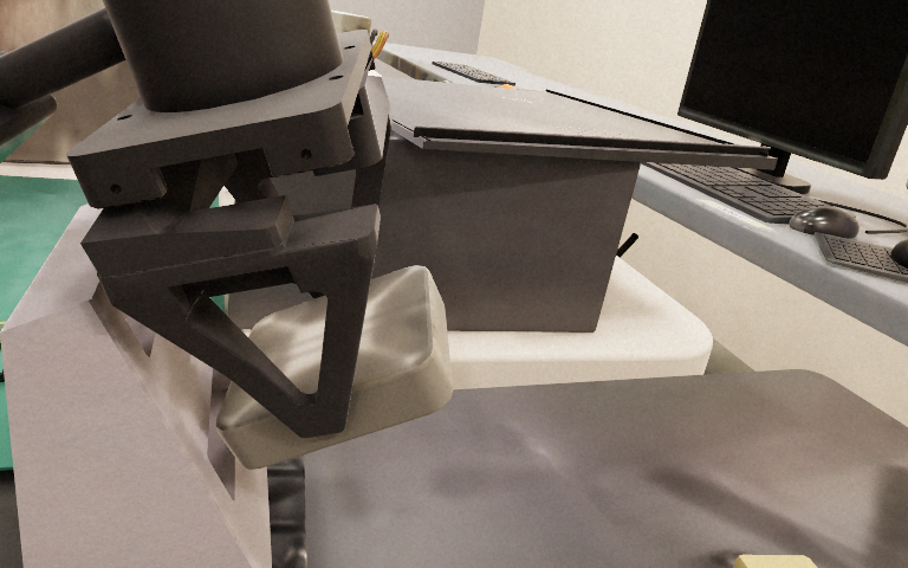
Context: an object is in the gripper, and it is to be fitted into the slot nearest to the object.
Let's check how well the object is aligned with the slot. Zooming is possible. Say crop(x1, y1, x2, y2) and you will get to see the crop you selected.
crop(180, 228, 520, 568)
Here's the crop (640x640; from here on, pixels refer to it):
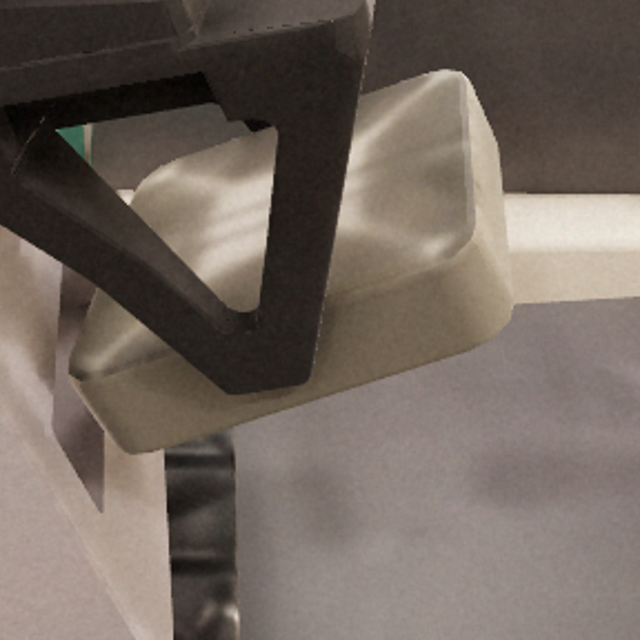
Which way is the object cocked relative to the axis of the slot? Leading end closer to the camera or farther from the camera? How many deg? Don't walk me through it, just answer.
farther, 15°
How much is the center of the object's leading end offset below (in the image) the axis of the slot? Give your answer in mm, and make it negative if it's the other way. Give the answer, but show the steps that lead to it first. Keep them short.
Leading end at (124, 304), slot at (82, 354)
Gap along the axis ≈ 11.5 mm
Pushed straight in, it lands at (67, 326)
Its miss has a component of 31.1 px up in the image
Scale that way ≈ 5.2 px/mm
Offset = 31.1 / 5.2 = 6.0 mm
So: -6.0
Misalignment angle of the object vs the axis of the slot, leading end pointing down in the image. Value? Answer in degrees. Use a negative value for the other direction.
-3
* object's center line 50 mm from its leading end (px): (363, 224)
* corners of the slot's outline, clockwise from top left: (65, 220), (105, 297), (103, 518), (51, 430)
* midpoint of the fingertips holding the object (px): (293, 257)
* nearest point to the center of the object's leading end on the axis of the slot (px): (139, 331)
